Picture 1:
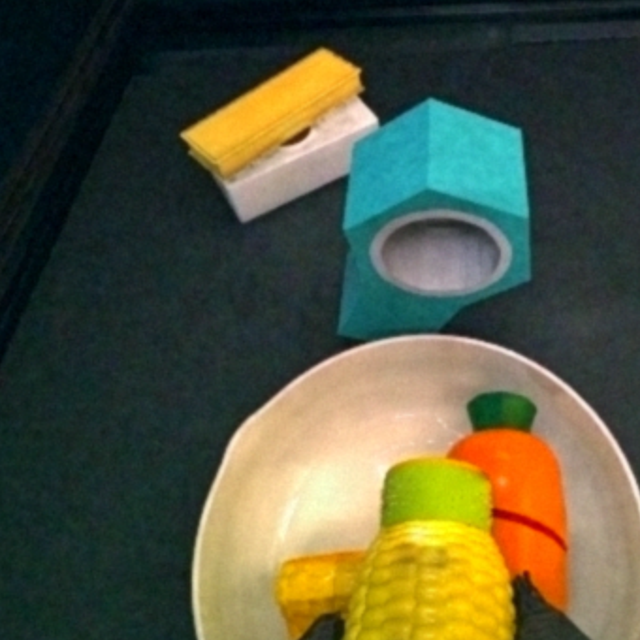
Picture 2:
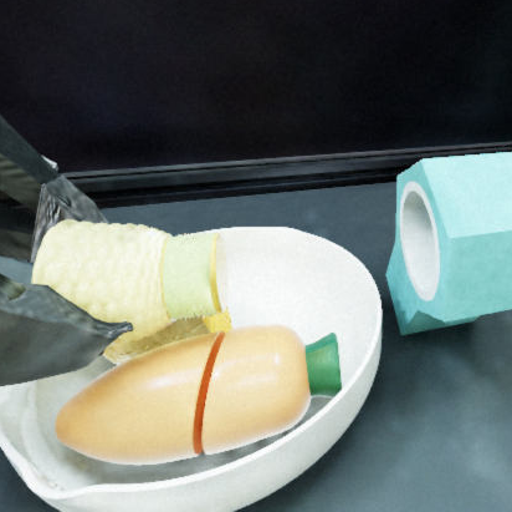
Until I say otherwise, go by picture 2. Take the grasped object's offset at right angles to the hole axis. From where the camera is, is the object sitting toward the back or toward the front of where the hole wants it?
back
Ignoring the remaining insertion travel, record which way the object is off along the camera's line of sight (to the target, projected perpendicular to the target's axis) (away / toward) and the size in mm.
Away, 2 mm
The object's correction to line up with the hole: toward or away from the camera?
Toward
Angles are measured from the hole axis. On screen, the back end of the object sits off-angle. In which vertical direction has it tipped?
Up
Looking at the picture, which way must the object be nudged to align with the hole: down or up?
Up
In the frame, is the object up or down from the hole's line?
It's down from the line in the frame.
